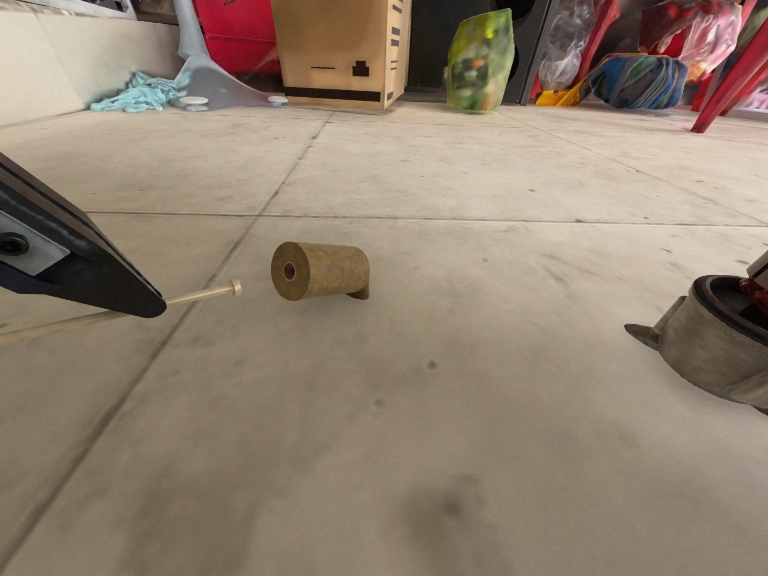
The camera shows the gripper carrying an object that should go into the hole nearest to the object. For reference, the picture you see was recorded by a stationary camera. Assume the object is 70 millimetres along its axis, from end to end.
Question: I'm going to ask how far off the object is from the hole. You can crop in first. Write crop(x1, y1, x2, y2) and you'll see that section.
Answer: crop(120, 190, 320, 390)
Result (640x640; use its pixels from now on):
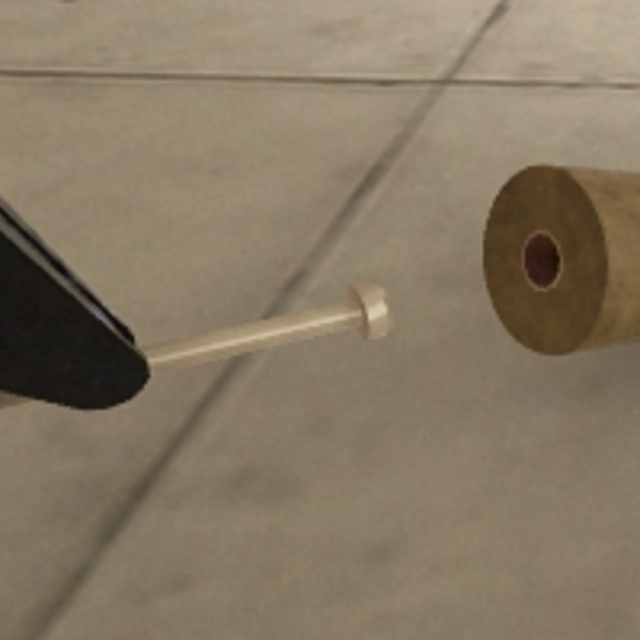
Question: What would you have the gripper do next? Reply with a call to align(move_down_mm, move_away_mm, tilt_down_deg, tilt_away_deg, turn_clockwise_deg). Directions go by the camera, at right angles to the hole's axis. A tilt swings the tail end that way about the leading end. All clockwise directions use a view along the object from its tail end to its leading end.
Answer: align(-5.7, -6.4, -9, -13, 0)
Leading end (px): [384, 307]
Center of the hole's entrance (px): [541, 260]
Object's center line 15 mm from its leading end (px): [265, 333]
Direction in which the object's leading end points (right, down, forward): [0.69, -0.24, 0.68]
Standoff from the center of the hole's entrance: 22.9 mm
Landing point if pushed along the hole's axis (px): [519, 296]
